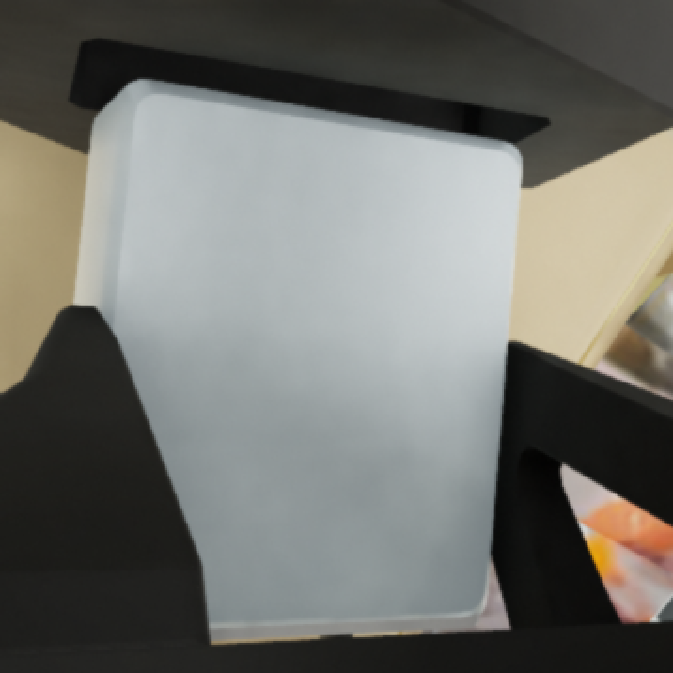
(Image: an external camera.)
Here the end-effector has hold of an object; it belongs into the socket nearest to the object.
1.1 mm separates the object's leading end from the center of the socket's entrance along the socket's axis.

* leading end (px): (314,121)
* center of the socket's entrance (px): (310,112)
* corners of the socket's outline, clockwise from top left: (82,35), (559,119), (470,167), (66,105)
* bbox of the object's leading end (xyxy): [98, 69, 525, 159]
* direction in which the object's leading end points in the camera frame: [0.08, -0.99, 0.07]
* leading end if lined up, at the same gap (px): (309,121)
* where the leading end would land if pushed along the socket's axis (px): (314,112)
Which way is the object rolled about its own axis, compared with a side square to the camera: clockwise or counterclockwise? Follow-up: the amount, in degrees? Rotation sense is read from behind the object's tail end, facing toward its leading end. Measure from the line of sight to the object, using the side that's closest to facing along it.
16° clockwise
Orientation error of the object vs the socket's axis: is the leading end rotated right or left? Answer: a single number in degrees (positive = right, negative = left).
+1
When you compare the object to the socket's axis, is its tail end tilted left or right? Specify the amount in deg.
1° left
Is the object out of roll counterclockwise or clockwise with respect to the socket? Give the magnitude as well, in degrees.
4° clockwise
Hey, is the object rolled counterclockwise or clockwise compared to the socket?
clockwise
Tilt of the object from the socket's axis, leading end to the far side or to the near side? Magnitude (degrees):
4° to the near side
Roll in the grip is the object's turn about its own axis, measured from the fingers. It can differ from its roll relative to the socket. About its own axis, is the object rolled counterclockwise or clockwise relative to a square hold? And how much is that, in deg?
0°
